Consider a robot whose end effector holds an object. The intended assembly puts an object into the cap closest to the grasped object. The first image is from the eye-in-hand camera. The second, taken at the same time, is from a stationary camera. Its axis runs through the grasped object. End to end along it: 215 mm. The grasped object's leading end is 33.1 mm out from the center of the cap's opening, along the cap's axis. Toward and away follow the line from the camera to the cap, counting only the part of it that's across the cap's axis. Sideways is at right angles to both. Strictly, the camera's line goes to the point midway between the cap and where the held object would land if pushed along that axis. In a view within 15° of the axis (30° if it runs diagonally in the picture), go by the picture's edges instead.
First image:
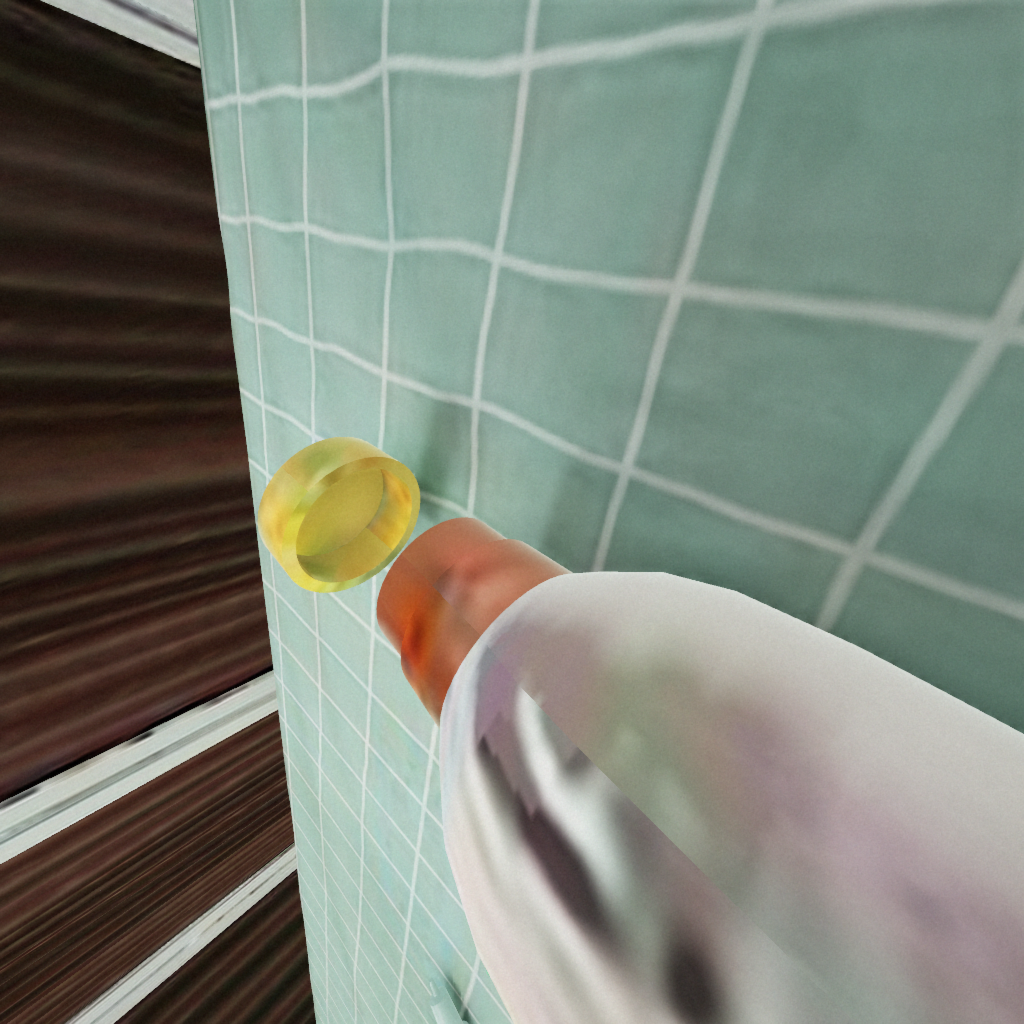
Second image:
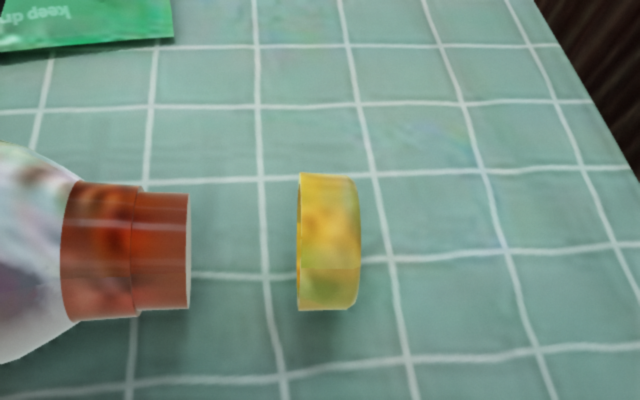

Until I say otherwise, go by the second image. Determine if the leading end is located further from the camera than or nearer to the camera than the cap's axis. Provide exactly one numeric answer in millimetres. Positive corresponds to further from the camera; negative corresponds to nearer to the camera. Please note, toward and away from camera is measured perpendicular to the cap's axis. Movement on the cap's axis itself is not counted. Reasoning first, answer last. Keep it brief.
The second image: leading end at (190, 250), cap at (299, 240)
The first image: leading end at (442, 582), cap at (359, 527)
Let g be the gap along the axis, d the offset away from the second image's camera, and s the offset downward in the second image
s ≈ 3.0 mm
In the second image it looks 33.0 mm out along the axis: 1.0 g + 0.05 d = 33.0
In the first image it looks 22.8 mm out along the axis: 0.73 g + 0.62 d - 0.29 s = 22.8
Solving: g = 33.0 mm, d = -0.7 mm
Answer: -0.7
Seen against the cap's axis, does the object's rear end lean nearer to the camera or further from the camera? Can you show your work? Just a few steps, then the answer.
Leading end at (190, 250)
30 mm back along its center line: (81, 252)
If it were straight, that would be at (86, 249)
The difference has a component of 6.7 px nearer to the camera
At about 1.42 px/mm, that's 6.7 / 1.42 = 4.7 mm
Its rear end leans asin(4.7 / 30) = 9° that way, so its leading end points further from the camera
Answer: Nearer
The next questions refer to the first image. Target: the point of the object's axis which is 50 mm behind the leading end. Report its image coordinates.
(611, 736)
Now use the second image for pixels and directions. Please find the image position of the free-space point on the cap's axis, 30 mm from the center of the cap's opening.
(201, 240)
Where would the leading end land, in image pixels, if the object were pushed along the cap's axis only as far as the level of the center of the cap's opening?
(299, 250)
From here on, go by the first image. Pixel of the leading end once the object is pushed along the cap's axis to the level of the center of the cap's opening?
(362, 517)
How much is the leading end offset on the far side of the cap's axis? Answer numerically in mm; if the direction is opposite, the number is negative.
-1.7
